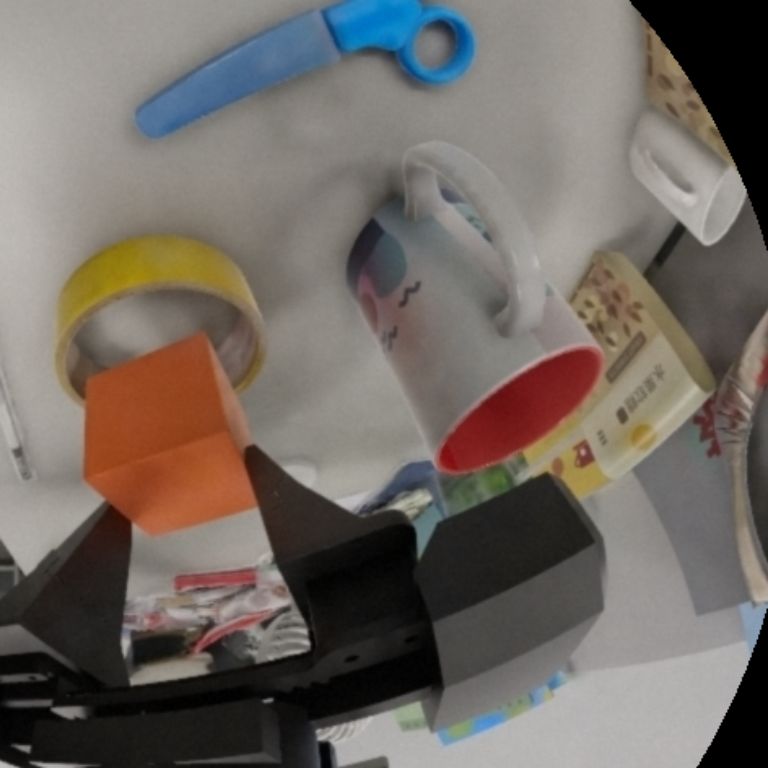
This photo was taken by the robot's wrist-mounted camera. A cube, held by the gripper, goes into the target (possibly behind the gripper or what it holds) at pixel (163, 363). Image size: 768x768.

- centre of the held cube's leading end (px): (170, 395)
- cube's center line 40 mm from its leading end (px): (180, 476)
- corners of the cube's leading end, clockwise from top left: (85, 378), (204, 329), (244, 412), (143, 447)
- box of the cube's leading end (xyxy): [85, 329, 244, 447]
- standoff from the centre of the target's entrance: 10 mm
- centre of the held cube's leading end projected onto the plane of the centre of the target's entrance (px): (166, 378)
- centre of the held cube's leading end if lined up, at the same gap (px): (166, 381)
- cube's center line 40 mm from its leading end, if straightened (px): (184, 481)

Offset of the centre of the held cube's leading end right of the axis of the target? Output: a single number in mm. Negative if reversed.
0

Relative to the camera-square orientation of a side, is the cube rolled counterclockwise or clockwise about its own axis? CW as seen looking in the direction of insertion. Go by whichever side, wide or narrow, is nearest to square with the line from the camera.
counterclockwise

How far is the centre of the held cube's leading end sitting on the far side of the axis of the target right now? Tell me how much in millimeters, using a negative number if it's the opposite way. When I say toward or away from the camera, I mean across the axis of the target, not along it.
10

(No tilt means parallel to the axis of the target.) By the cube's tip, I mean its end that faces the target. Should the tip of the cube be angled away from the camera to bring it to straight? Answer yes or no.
no

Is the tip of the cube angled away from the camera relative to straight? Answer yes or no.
yes
